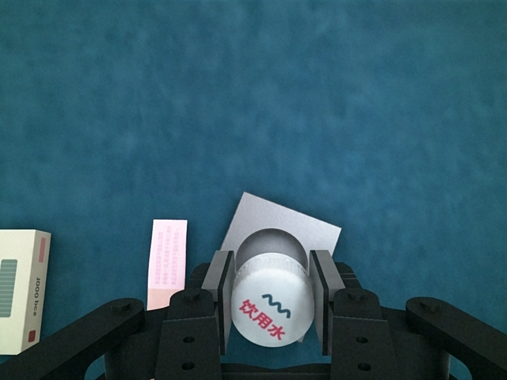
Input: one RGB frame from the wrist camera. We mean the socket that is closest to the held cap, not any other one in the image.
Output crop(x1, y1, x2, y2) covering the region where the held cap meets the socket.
crop(170, 150, 400, 380)
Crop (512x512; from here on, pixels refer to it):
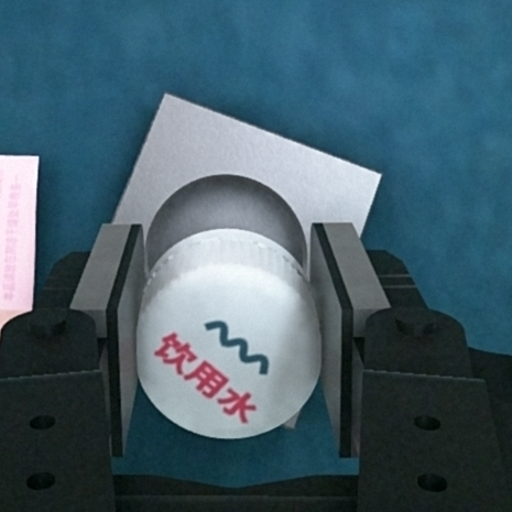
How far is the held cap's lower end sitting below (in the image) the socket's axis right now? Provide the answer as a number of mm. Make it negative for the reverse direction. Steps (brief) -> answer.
Leading end at (227, 311), socket at (225, 255)
Gap along the axis ≈ 18.0 mm
Pushed straight in, it lands at (225, 309)
Its miss has a component of 53.6 px toward the bottom of the picture
Scale that way ≈ 5.2 px/mm
Offset = 53.6 / 5.2 = 10.3 mm
=> +10.3
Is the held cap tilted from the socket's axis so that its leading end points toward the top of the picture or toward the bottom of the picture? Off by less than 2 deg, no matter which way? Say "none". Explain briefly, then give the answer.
Leading end at (227, 311)
10 mm back along its center line: (227, 337)
If it were straight, that would be at (228, 312)
The difference has a component of 25.8 px toward the bottom of the picture
At about 6.24 px/mm, that's 25.8 / 6.24 = 4.1 mm
Its rear end leans asin(4.1 / 10) = 24° that way, so its leading end points toward the top of the picture
=> up
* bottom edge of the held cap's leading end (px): (228, 390)
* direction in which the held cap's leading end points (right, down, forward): [0.04, -0.21, 0.98]
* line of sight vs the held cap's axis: 26 deg
